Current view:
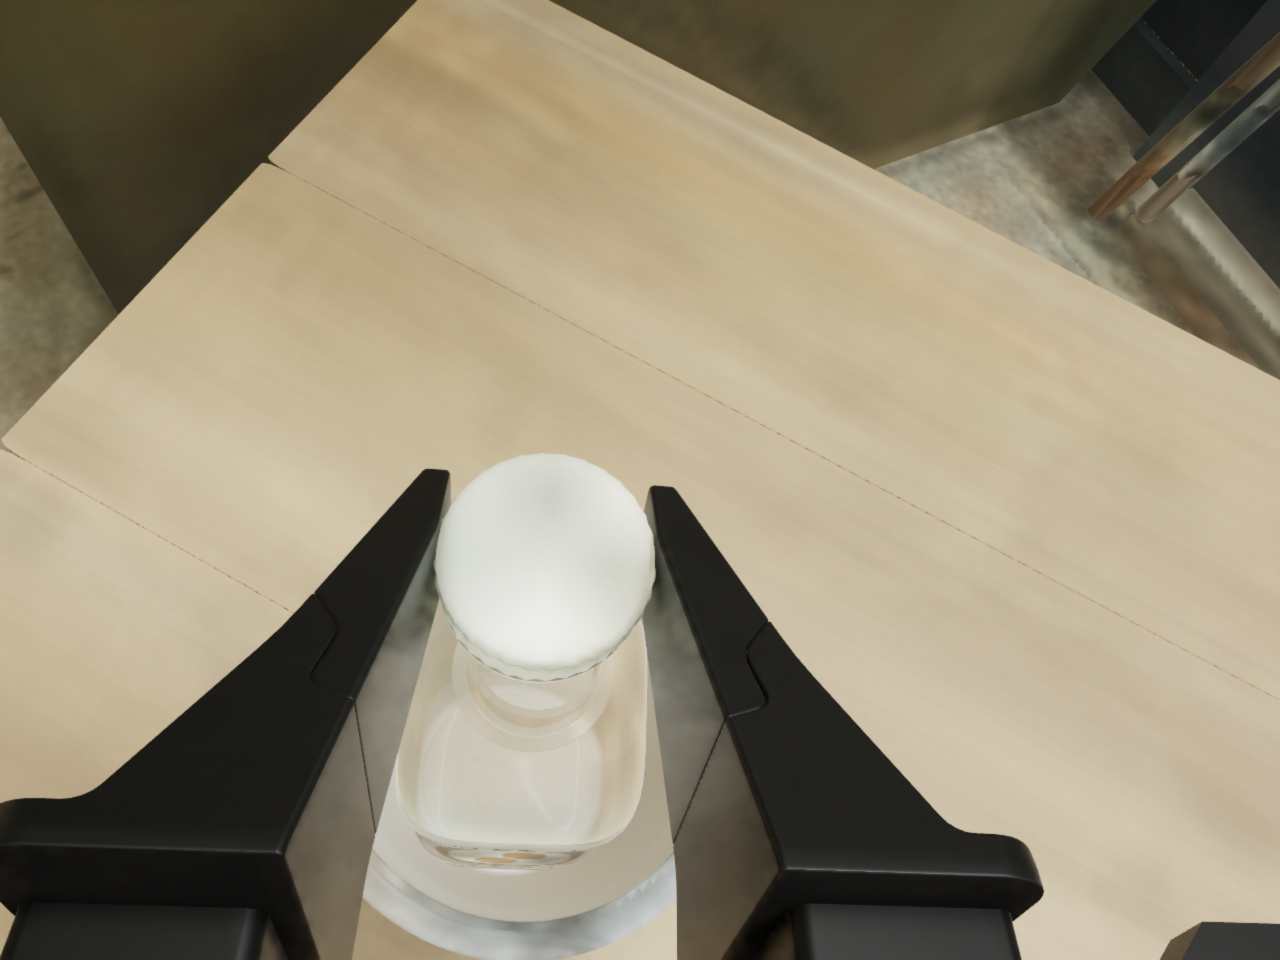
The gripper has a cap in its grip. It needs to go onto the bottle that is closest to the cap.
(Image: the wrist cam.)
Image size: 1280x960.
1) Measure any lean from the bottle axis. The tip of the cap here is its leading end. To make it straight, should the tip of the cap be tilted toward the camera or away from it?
The tip should be tilted 7° toward the camera.

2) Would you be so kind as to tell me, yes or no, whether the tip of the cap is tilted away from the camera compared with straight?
Yes

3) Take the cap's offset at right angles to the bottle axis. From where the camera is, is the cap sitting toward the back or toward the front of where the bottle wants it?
back

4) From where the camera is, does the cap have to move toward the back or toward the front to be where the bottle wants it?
front

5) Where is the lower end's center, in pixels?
(541, 581)

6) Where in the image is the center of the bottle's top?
(539, 644)

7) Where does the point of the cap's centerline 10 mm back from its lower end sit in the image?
(544, 569)

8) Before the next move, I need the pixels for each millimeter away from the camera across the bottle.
5.8

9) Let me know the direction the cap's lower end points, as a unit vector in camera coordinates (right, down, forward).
[-0.13, 0.28, 0.95]

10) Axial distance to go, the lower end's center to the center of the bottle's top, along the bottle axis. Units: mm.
Unclear when looking along the axis: probably 6 to 24 mm. A side view would settle it.

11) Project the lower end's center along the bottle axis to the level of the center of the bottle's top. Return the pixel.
(538, 601)

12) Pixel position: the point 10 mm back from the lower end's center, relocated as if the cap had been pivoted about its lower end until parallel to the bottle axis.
(545, 562)
